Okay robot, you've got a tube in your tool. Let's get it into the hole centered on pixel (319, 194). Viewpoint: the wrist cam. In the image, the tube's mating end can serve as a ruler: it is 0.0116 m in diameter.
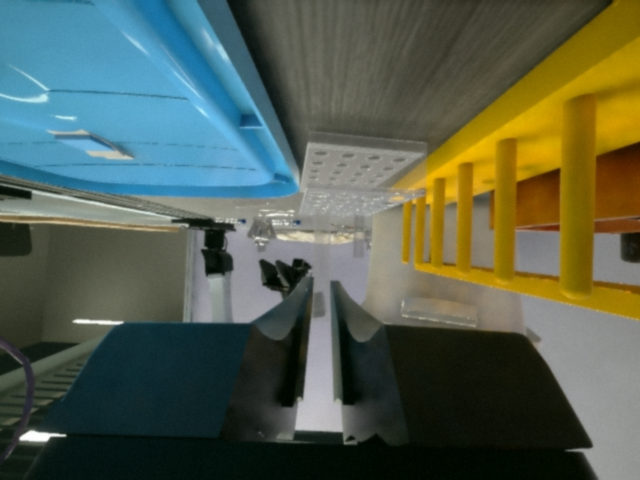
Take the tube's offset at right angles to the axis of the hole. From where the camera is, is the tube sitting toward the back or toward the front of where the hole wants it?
back

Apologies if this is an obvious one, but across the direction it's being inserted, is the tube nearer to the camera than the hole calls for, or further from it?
further

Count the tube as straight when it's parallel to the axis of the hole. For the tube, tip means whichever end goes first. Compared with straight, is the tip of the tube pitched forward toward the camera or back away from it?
The tip is pitched back away from the camera.

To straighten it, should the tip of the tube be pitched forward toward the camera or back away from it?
The tip should be pitched forward toward the camera.

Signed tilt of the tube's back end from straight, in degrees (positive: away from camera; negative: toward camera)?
-17°

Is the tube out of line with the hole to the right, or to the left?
right

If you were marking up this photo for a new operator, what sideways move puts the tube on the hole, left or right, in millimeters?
Left, 2.8 mm

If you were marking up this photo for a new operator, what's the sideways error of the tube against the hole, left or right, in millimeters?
Right, 2.8 mm
